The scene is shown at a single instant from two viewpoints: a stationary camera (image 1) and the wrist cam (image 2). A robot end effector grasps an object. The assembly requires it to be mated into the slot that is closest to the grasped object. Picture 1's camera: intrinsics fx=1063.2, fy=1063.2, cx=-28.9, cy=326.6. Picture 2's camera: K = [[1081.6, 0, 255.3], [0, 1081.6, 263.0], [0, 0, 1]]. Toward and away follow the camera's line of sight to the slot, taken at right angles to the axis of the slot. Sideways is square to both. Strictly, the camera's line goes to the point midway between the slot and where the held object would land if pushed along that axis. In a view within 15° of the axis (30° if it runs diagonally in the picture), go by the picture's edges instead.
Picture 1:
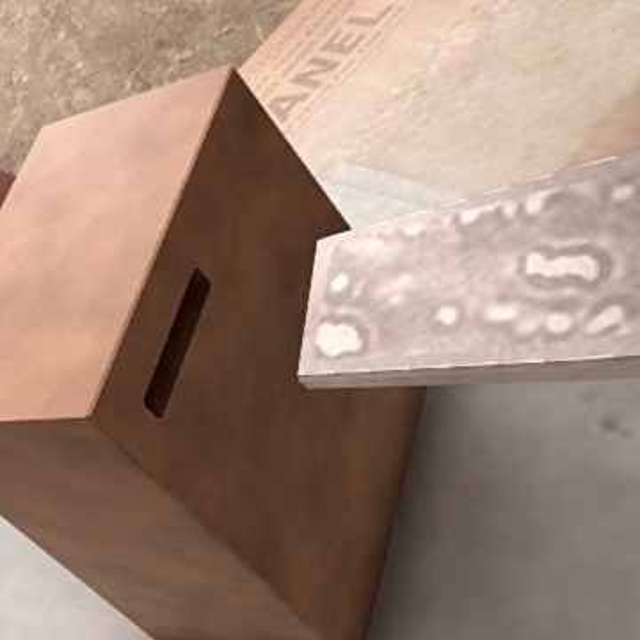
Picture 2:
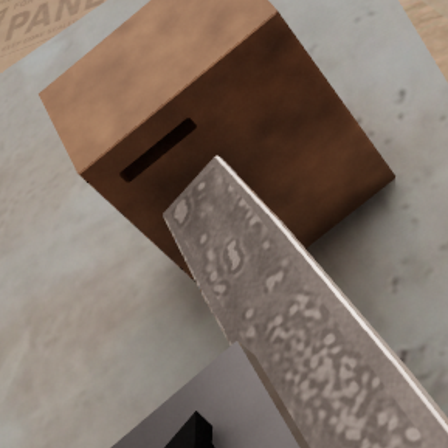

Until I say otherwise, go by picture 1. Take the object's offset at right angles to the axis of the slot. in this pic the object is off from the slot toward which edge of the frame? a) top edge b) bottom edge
a

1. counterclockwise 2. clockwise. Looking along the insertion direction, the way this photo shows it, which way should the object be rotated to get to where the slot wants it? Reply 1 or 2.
2

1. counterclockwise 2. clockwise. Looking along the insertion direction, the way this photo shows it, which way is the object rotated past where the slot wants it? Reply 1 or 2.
1

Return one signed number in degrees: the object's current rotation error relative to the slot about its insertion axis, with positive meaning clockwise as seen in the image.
-10

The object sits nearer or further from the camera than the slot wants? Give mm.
Further, 1.7 mm.

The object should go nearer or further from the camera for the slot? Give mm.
Nearer, 1.7 mm.

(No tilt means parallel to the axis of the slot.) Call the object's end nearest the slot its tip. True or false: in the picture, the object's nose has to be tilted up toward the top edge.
True

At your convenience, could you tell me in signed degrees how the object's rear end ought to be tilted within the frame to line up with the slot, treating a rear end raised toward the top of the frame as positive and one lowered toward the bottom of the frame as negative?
-2°

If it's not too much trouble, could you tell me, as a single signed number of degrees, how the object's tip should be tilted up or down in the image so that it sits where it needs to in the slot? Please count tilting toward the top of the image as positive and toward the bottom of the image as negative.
+2°
